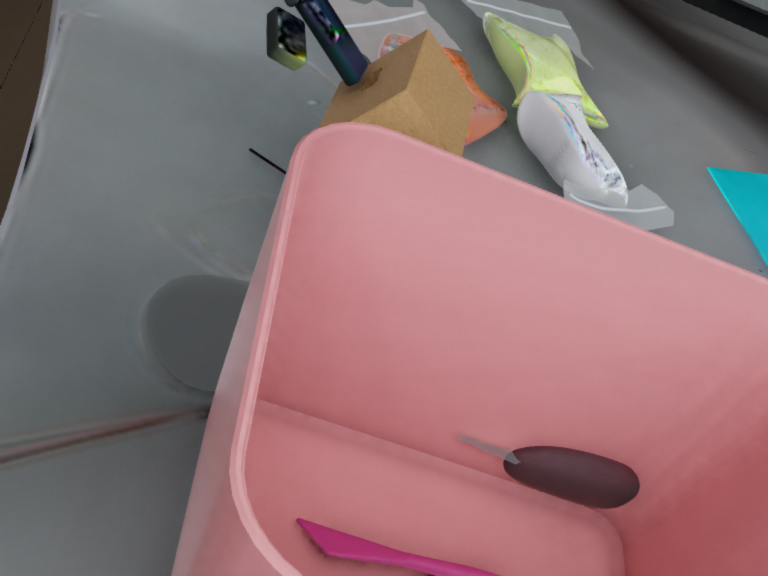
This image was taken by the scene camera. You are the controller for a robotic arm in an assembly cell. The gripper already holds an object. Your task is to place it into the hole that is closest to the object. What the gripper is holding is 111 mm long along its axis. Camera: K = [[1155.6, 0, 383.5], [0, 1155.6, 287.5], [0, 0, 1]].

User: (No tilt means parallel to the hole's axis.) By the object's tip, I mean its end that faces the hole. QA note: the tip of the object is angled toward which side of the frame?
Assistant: Left

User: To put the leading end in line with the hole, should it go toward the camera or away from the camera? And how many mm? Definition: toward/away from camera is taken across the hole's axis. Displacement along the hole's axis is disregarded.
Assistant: toward, 1.0 mm
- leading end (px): (359, 77)
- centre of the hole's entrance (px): (371, 79)
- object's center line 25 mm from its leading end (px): (319, 15)
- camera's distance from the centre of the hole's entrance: 40.5 cm
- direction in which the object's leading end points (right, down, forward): [0.52, 0.76, 0.39]
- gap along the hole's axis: 3.0 mm
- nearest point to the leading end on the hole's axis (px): (366, 72)
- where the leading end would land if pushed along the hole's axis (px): (363, 84)
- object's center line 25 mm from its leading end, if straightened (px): (316, 17)
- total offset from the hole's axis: 3.2 mm
